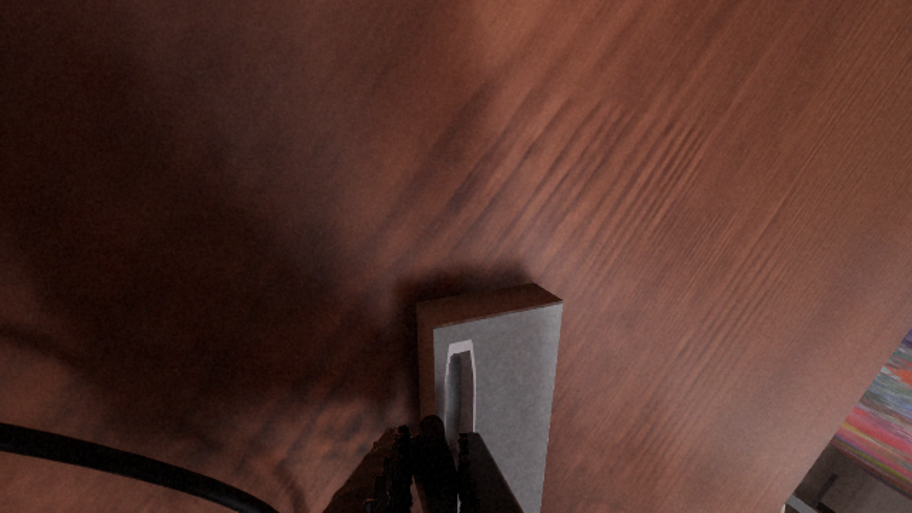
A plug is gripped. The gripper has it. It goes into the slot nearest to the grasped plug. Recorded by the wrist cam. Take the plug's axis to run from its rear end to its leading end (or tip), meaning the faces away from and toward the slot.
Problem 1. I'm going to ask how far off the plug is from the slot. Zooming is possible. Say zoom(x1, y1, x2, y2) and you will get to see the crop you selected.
zoom(260, 253, 520, 513)
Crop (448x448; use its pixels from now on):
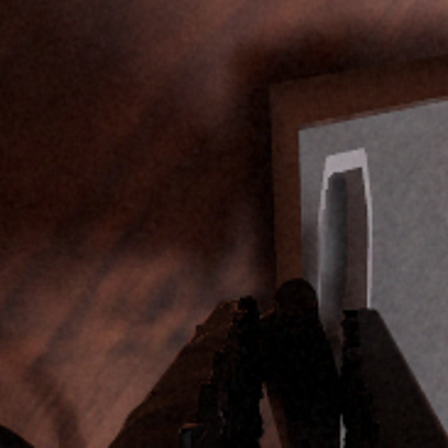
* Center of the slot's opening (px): [344, 282]
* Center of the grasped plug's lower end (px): [283, 336]
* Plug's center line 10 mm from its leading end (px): [304, 400]
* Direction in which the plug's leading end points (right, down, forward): [-0.38, -0.48, 0.79]
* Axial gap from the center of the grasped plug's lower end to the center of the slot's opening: 4.2 mm
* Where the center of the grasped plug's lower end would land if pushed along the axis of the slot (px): [276, 316]
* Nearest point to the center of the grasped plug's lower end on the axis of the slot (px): [354, 300]
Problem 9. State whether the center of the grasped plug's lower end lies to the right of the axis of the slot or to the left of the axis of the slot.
Left
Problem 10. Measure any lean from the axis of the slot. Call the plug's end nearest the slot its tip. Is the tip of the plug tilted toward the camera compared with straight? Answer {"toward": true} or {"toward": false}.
{"toward": true}
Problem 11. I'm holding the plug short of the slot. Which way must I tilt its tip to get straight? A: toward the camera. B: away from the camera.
B
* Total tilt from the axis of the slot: 12 degrees
